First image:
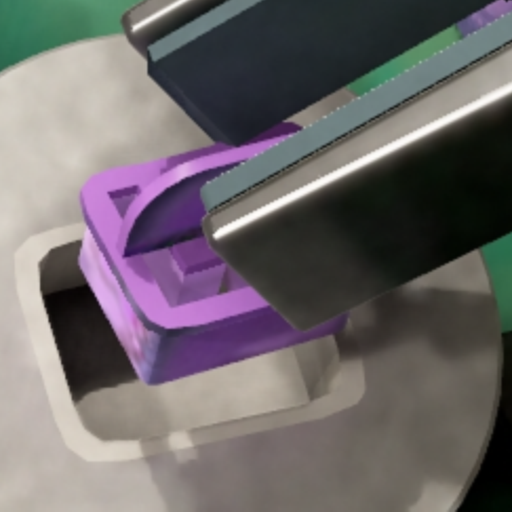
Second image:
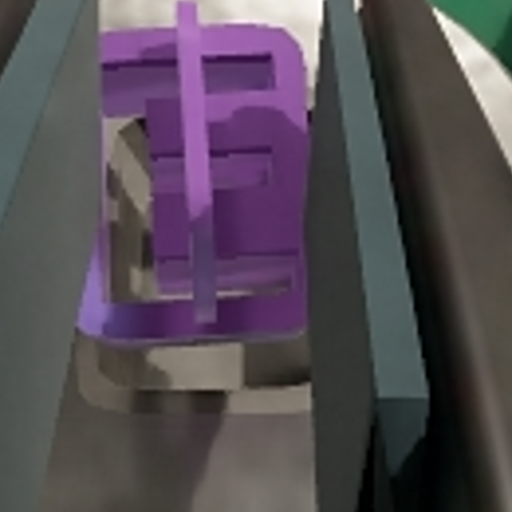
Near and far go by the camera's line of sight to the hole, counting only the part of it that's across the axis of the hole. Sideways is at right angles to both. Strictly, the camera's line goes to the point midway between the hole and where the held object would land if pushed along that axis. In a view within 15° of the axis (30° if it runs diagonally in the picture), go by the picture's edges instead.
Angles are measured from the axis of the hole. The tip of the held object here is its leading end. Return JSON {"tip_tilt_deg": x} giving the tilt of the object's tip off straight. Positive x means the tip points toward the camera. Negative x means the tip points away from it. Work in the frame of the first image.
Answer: {"tip_tilt_deg": 12}
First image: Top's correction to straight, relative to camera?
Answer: 12° toward the camera.
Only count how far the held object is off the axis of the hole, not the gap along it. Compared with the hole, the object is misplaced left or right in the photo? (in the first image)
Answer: Right
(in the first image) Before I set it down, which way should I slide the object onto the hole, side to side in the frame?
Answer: Left
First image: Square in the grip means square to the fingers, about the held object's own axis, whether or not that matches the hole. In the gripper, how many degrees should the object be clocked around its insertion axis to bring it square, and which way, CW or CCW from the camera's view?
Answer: 7° CW
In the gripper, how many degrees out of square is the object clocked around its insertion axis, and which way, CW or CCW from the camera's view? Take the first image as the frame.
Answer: 7° CCW
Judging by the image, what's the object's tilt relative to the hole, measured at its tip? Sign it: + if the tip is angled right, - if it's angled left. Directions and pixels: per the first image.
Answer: 7°
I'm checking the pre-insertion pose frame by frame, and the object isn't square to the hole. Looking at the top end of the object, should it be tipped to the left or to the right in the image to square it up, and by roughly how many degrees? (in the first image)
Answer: To the right, about 7°
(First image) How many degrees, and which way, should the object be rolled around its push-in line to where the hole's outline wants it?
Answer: 6° clockwise.
